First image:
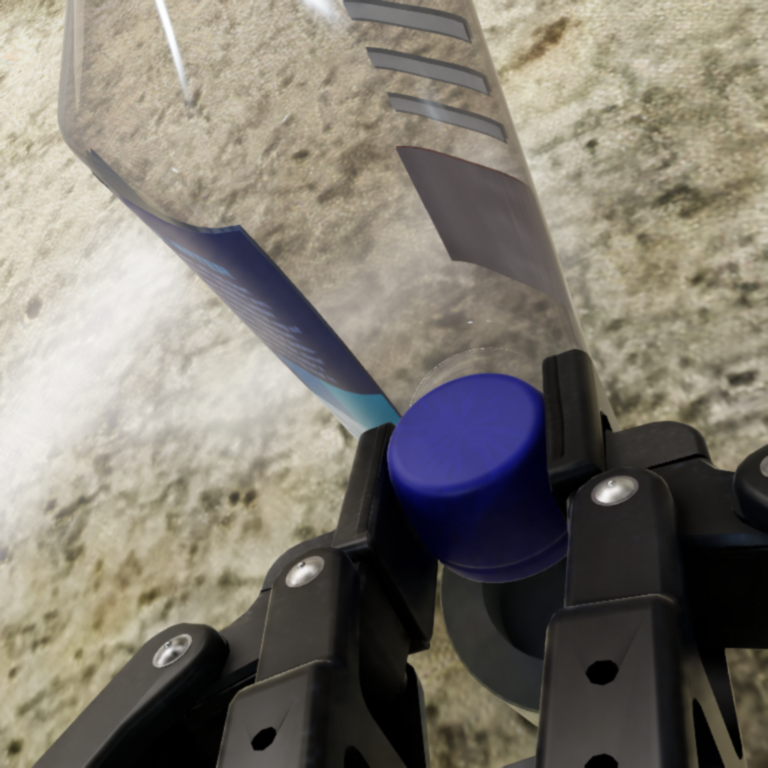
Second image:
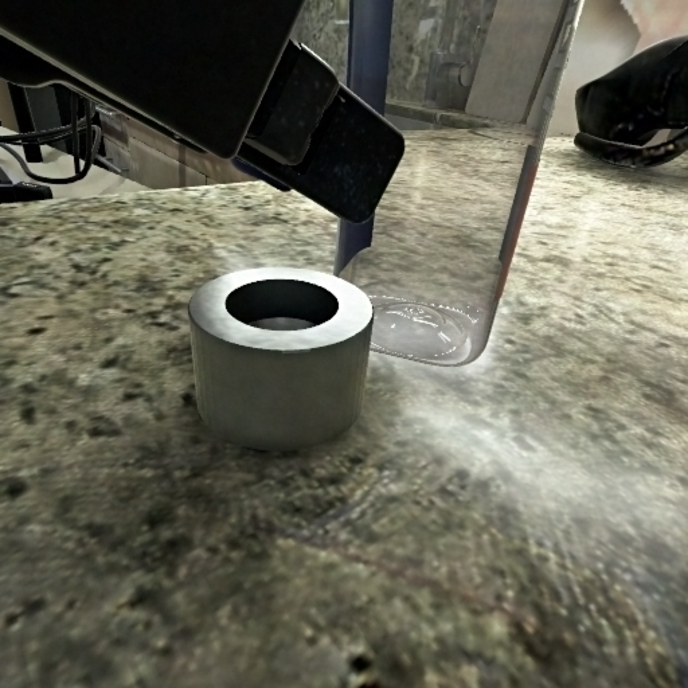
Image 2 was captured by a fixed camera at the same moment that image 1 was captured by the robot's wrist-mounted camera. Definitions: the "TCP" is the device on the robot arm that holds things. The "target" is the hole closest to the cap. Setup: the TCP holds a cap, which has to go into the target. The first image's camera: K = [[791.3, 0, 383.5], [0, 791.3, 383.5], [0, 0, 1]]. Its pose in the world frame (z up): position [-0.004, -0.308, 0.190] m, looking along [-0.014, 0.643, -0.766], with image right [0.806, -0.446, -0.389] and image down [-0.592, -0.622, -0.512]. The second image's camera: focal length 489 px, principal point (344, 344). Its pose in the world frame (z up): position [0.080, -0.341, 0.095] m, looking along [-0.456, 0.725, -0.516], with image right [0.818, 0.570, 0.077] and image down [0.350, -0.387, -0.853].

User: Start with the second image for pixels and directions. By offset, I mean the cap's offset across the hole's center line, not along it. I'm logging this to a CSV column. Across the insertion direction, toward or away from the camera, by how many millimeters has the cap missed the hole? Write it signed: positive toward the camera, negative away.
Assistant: -1.4
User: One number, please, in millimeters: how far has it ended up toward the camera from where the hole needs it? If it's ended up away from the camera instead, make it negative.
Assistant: -1.4 mm
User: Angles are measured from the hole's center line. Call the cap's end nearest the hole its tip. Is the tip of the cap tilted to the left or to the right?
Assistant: The tip is tilted to the left.
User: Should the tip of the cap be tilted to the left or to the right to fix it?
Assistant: The tip should be tilted to the right.
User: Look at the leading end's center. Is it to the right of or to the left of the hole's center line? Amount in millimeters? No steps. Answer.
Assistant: right, 1.0 mm
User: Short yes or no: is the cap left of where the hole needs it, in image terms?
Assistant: No
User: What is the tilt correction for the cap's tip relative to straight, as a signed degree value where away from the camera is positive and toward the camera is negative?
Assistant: +7°
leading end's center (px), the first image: (511, 512)
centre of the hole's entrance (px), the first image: (558, 580)
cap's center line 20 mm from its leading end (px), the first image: (472, 435)
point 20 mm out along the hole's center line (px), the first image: (535, 545)
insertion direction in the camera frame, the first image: [0.39, 0.51, 0.77]
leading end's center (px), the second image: (289, 183)
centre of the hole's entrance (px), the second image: (283, 302)
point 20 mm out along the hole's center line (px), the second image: (284, 233)
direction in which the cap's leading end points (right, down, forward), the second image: [-0.30, 0.88, 0.36]
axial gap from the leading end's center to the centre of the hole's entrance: 32.5 mm
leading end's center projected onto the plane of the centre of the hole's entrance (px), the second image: (287, 300)
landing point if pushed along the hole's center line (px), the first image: (553, 574)
